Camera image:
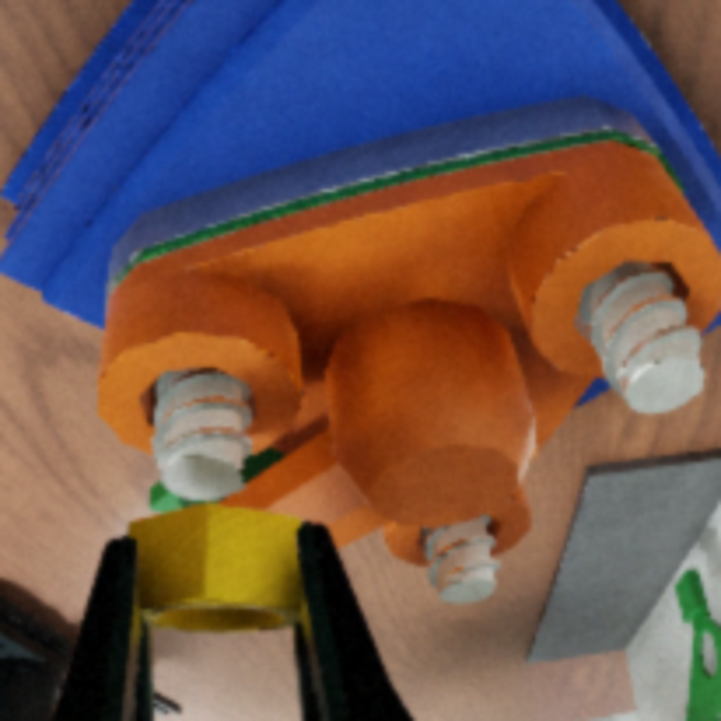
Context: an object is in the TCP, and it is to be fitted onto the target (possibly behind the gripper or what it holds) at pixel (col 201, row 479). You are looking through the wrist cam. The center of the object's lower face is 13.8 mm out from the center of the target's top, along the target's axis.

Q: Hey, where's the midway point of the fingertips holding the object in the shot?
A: [216, 543]
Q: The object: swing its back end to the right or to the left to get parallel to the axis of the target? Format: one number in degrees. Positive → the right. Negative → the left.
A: 0
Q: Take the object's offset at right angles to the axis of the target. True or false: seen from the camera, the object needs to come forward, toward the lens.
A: False
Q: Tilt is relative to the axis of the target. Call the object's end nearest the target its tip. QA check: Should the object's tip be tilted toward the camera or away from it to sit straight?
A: The tip should be tilted 12° away from the camera.
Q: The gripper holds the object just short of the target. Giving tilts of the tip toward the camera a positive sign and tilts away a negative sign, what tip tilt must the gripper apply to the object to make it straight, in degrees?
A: -12°
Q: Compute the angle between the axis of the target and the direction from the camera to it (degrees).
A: 57°
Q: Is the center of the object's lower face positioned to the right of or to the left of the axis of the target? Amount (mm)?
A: right, 3 mm
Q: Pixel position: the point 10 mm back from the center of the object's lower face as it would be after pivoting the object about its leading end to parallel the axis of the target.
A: [218, 582]
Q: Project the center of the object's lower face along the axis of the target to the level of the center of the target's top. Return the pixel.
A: [219, 468]
